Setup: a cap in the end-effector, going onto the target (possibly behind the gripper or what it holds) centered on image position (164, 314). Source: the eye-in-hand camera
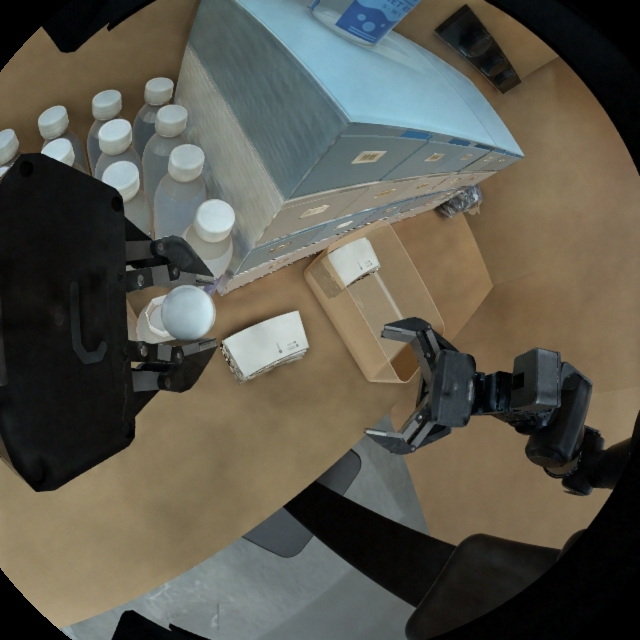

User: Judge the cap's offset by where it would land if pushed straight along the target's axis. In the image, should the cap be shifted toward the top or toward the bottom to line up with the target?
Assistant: Toward the top
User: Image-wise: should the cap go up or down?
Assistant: Up
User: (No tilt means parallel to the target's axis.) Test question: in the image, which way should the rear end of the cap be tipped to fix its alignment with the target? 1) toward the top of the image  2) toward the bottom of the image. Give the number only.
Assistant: 1
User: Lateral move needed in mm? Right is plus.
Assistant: -17 mm
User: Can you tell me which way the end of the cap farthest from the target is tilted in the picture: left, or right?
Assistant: Left
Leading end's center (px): (190, 312)
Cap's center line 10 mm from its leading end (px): (188, 313)
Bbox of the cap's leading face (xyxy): [165, 286, 215, 339]
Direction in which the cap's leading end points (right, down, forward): [-0.33, -0.03, 0.94]
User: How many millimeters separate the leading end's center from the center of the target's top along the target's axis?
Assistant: Unclear when looking along the axis: roughly 8 to 29 mm. A look from the side would settle it.
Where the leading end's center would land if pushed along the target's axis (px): (188, 318)
